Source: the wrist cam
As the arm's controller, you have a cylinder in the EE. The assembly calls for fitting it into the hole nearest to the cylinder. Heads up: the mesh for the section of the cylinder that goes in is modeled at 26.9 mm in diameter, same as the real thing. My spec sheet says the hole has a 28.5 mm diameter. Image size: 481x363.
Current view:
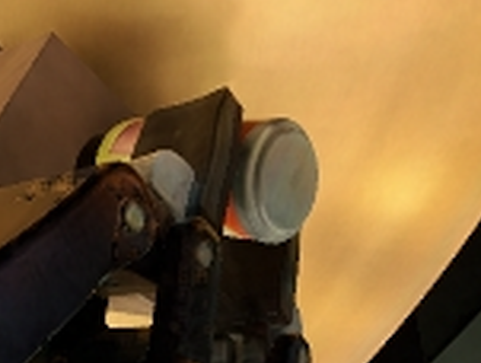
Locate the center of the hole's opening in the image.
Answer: (115, 182)
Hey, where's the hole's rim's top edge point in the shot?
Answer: (110, 130)
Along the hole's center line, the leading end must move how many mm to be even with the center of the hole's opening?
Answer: 2.8 mm
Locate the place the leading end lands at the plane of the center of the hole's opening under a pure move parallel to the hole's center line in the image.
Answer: (125, 168)
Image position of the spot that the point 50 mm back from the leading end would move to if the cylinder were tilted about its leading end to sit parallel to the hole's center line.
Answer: (294, 146)
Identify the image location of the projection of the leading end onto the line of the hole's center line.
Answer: (122, 182)
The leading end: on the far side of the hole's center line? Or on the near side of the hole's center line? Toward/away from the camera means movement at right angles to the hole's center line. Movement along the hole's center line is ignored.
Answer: far side
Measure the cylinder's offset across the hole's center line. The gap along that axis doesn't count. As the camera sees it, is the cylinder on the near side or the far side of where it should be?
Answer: the far side
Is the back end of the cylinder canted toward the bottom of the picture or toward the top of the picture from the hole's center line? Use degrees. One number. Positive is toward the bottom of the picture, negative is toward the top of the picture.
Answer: 8.2
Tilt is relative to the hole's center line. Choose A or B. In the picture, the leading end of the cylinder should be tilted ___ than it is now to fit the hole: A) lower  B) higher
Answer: A
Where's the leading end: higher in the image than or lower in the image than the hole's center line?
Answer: higher
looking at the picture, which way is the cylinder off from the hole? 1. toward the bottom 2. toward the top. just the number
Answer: 2
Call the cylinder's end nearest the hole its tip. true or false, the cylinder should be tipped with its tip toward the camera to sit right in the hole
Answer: true
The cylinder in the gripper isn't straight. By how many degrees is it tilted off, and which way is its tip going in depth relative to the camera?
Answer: 3.6°, tip away from the camera
